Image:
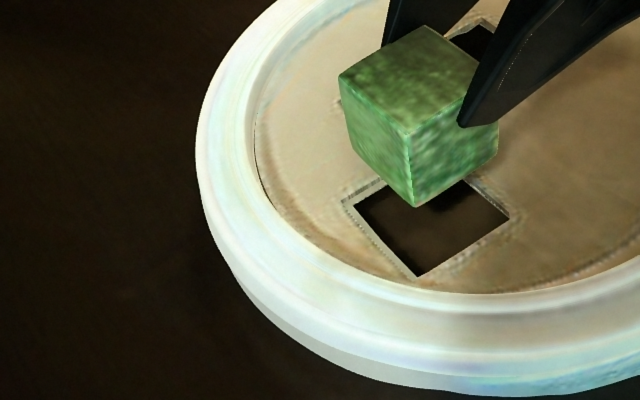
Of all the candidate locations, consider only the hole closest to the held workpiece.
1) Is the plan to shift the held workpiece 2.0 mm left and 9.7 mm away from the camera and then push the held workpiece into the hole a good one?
Not yet. That move goes the wrong way. Shift the held workpiece 2.0 mm left and 9.7 mm toward the camera. Then push it straight in.
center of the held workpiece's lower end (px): (423, 152)
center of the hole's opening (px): (423, 209)
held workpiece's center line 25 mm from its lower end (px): (416, 87)
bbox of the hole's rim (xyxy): [337, 144, 514, 284]
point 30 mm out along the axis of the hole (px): (413, 136)
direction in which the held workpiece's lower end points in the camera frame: [0.17, 0.61, 0.77]
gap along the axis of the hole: 13.0 mm
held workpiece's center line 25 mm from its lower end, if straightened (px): (415, 86)
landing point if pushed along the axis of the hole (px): (426, 182)
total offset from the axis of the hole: 9.9 mm
